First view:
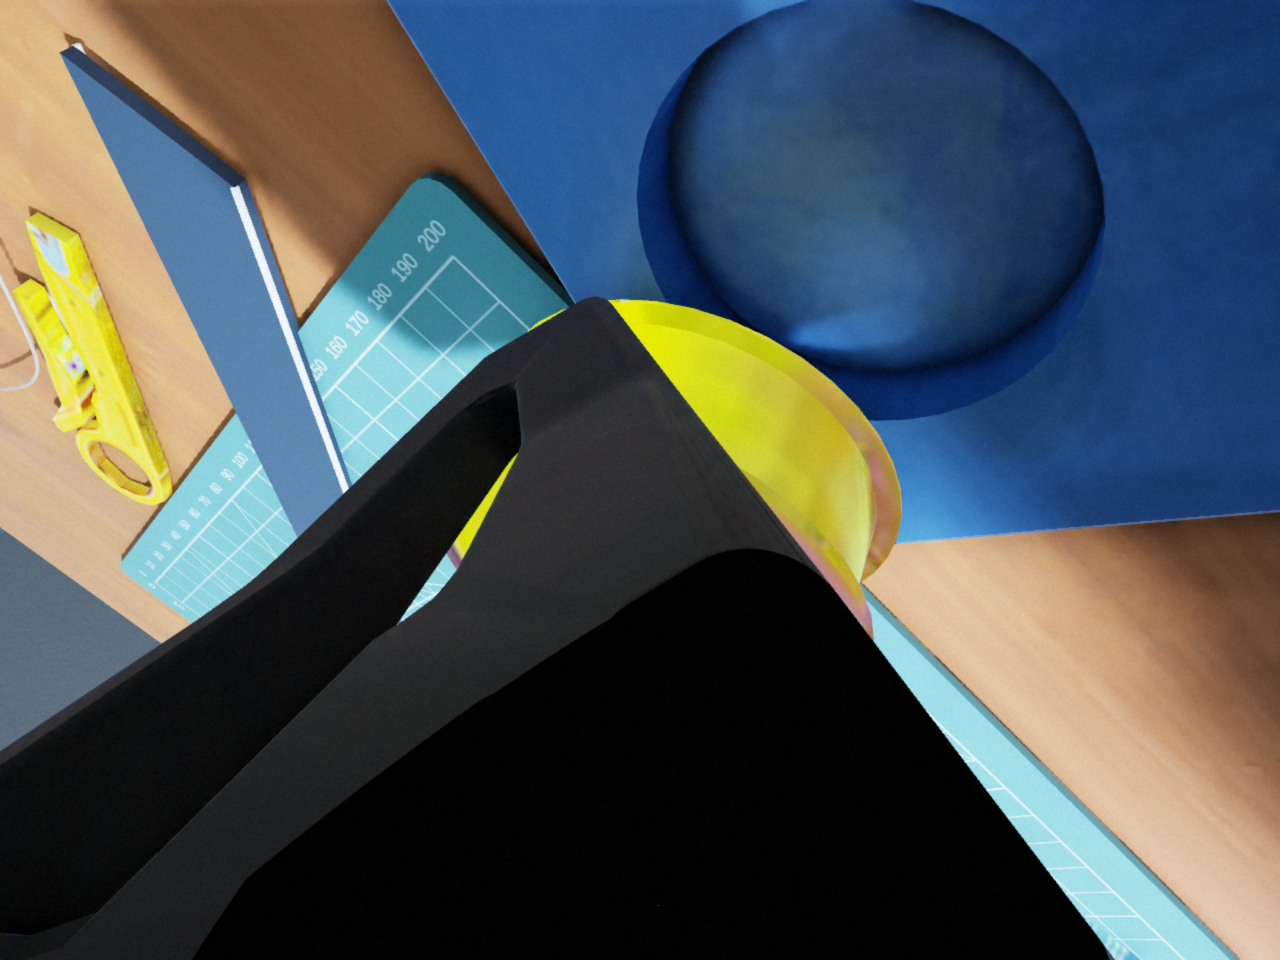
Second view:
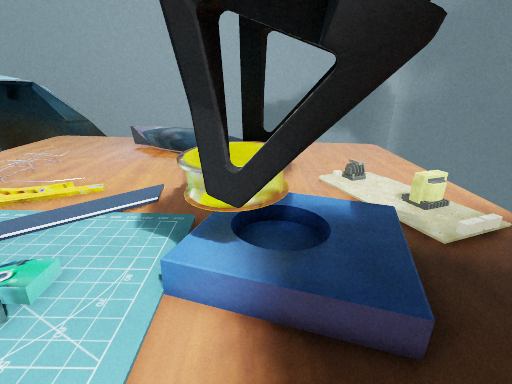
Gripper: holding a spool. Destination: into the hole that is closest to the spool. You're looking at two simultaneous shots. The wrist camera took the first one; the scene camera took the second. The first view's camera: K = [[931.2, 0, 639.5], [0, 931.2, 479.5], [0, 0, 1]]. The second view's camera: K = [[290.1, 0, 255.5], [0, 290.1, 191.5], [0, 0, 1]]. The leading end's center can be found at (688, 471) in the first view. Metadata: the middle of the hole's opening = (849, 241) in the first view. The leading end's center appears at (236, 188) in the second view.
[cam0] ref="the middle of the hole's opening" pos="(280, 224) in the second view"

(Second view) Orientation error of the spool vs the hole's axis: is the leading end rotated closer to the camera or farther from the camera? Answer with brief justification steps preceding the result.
If it were straight, the spool would be seen about 70° from end-on
It's seen about 68° from end-on
Its tail end leans 70 - 68 = 2° closer to the camera, so its leading end points farther from the camera
So: Farther

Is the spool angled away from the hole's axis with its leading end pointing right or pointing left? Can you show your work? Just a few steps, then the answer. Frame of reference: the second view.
Leading end at (236, 188)
10 mm back along its center line: (235, 167)
If it were straight, that would be at (236, 167)
The difference has a component of 1.5 px left
At about 2.19 px/mm, that's 1.5 / 2.19 = 0.7 mm
Its tail end leans asin(0.7 / 10) = 4° that way, so its leading end points right
So: Right

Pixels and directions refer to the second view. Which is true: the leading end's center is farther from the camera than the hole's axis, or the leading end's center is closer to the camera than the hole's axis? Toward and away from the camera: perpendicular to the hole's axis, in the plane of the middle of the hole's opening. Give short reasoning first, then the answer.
The second view: leading end at (236, 188), hole at (280, 224)
The first view: leading end at (688, 471), hole at (849, 241)
Let g be the gap along the axis, d the offset away from the second view's camera, and s the offset to the right in the second view
s ≈ -22.0 mm
In the second view it looks 15.2 mm out along the axis: 0.89 g + 0.45 d + 0.04 s = 15.2
In the first view it looks -5.8 mm across the axis (right is positive): -0.86 d + 0.51 s = -5.8
Solving: g = 21.3 mm, d = -6.3 mm
So: Closer
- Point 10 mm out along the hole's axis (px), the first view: (826, 290)
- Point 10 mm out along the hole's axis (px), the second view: (281, 206)
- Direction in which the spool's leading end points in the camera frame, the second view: [0.04, 0.92, 0.39]
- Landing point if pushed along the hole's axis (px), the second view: (236, 228)
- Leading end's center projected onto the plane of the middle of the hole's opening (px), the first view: (744, 362)
